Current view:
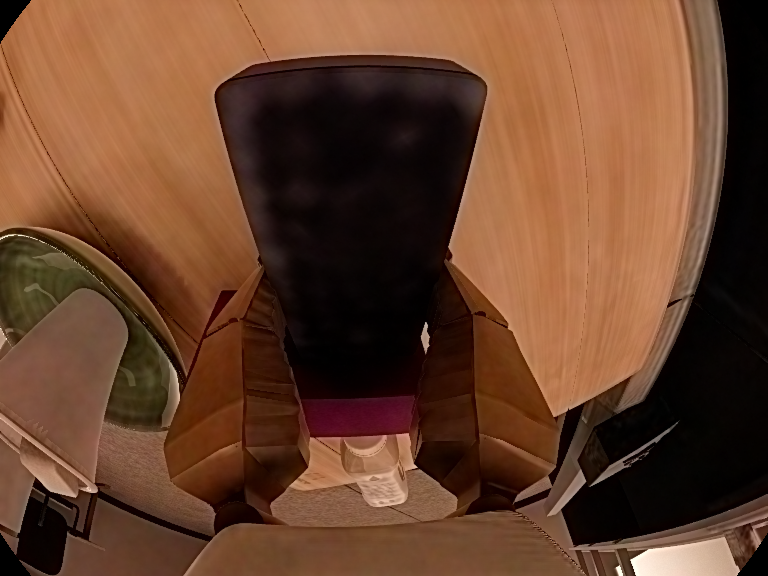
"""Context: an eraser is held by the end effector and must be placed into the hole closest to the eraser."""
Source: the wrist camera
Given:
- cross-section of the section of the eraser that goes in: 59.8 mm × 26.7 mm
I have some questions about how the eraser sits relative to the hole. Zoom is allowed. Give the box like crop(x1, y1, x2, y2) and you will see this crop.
crop(110, 0, 550, 440)
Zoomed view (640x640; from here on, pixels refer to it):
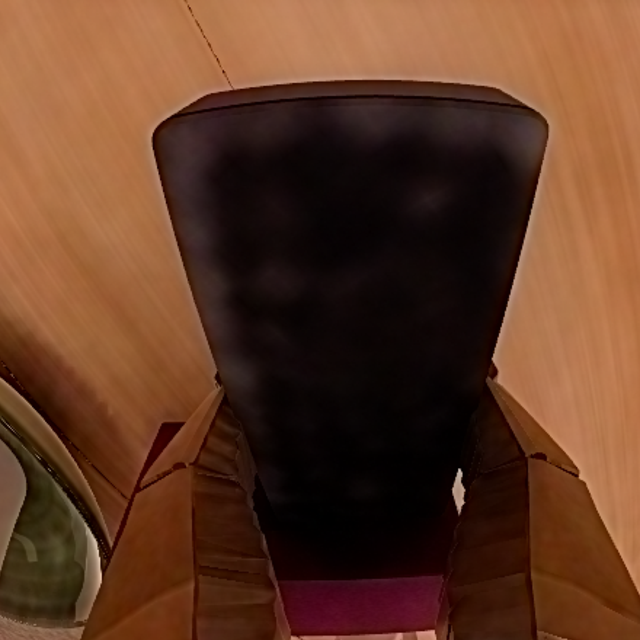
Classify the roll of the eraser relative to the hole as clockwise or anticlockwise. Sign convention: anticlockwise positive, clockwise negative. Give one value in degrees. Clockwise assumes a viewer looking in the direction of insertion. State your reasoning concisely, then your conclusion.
Across its leading end, its midline runs from (283, 492) to (436, 486)
Matched to the hole, that would run from (283, 493) to (436, 485)
So it's rolled about 1° clockwise
Answer: -1
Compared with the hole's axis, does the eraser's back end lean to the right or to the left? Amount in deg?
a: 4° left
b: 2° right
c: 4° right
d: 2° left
a
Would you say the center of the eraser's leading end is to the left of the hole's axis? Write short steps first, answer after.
Leading end at (359, 490), hole at (265, 497)
Gap along the axis ≈ 4.3 mm
Pushed straight in, it lands at (359, 498)
Its miss has a component of 94.5 px to the right
Scale that way ≈ 2.72 px/mm
Offset = 94.5 / 2.72 = 34.7 mm
Answer: No
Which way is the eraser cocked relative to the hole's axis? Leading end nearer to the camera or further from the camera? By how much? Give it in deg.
Further, 12°
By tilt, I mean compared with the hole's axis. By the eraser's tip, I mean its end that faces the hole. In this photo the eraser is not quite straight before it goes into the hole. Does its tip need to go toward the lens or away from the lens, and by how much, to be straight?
Toward the lens, 12°
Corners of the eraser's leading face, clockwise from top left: (285, 462), (431, 456), (441, 518), (281, 525)
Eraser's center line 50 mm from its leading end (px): (355, 394)
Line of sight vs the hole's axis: 44°
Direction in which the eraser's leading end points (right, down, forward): [-0.04, 0.65, 0.76]
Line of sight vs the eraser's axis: 31°
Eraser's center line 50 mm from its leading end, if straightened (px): (364, 369)
